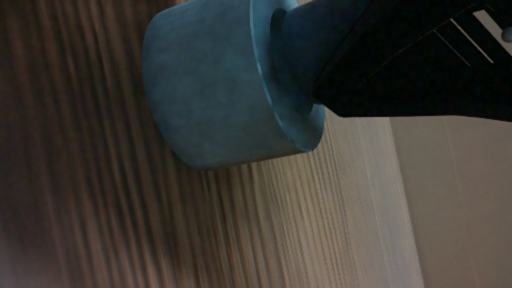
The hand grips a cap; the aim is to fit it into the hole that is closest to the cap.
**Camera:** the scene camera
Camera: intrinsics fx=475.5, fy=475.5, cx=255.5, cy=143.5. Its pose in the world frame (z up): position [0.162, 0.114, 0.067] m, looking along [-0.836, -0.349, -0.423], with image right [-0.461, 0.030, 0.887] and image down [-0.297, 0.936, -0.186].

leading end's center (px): (309,56)
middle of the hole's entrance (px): (294,62)
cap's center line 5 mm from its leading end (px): (323,51)
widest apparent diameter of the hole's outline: 112 px
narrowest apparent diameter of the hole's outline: 35 px
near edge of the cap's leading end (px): (286,63)
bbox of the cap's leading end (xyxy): [281, 8, 334, 104]
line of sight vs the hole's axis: 72°
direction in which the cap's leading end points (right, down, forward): [-0.79, 0.19, 0.59]
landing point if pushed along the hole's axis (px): (292,61)
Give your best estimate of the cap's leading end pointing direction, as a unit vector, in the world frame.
[-0.19, -0.05, -0.98]
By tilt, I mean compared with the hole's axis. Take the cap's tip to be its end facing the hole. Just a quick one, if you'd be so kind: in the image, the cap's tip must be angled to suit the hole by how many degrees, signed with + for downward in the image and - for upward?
-3°
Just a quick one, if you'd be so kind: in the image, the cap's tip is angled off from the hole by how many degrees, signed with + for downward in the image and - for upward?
+3°
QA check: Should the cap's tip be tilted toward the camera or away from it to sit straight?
The tip should be tilted 11° toward the camera.
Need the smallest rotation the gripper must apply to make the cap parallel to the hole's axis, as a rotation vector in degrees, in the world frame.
[3, -11, 0]
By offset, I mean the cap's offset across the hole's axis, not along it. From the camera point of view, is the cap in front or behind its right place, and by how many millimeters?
In front, 1.7 mm
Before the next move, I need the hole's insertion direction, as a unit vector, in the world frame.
[0.00, 0.00, -1.00]
